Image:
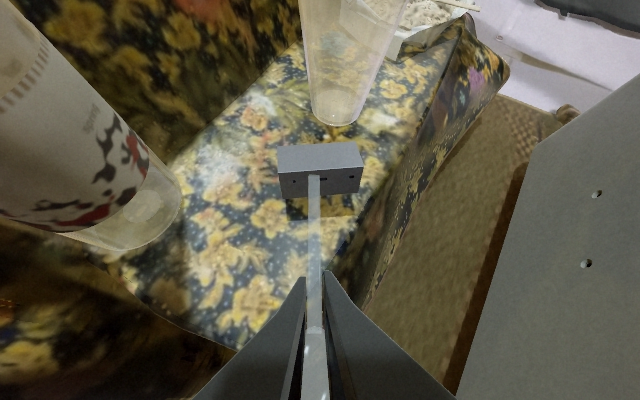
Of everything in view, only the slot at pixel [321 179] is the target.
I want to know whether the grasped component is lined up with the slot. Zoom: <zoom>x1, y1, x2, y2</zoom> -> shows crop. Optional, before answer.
<zoom>260, 150, 360, 250</zoom>
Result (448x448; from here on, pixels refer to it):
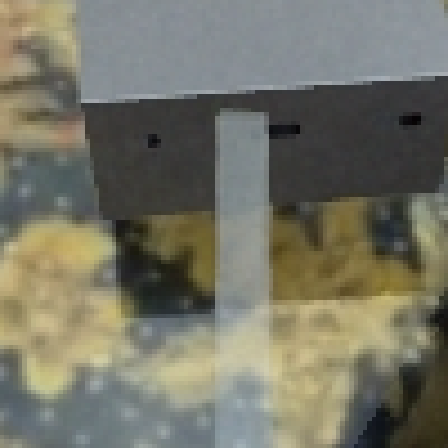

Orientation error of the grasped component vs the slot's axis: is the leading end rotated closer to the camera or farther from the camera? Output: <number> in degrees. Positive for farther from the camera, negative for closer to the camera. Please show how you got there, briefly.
If it were straight, the grasped component would be seen about 46° from end-on
It's seen about 55° from end-on
Its back end leans 55 - 46 = 9° farther from the camera, so its leading end points closer to the camera
Final answer: -9

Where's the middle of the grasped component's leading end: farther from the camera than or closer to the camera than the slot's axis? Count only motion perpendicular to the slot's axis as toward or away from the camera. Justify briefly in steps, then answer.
Leading end at [242, 112], slot at [275, 131]
Gap along the axis ≈ 2.9 mm
Pushed straight in, it lands at [240, 98]
Its miss has a component of 38.5 px closer to the camera
Scale that way ≈ 4.91 px/mm
Offset = 38.5 / 4.91 = 7.8 mm
Final answer: closer

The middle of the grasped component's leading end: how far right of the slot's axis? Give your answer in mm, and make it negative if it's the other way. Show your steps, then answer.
Leading end at [242, 112], slot at [275, 131]
Gap along the axis ≈ 2.9 mm
Pushed straight in, it lands at [240, 98]
Its miss has a component of 29.3 px left
Scale that way ≈ 7.02 px/mm
Offset = 29.3 / 7.02 = 4.2 mm
Final answer: -4.2

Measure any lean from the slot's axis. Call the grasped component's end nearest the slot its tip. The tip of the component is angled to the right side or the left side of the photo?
It is angled to the right side.

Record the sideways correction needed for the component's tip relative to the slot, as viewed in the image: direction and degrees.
Left, 7°
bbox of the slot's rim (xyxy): [249, 123, 301, 139]
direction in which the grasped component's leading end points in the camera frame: [-0.02, -0.88, 0.48]
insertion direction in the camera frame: [-0.13, -0.78, 0.62]
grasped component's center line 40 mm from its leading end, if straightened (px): [281, 361]
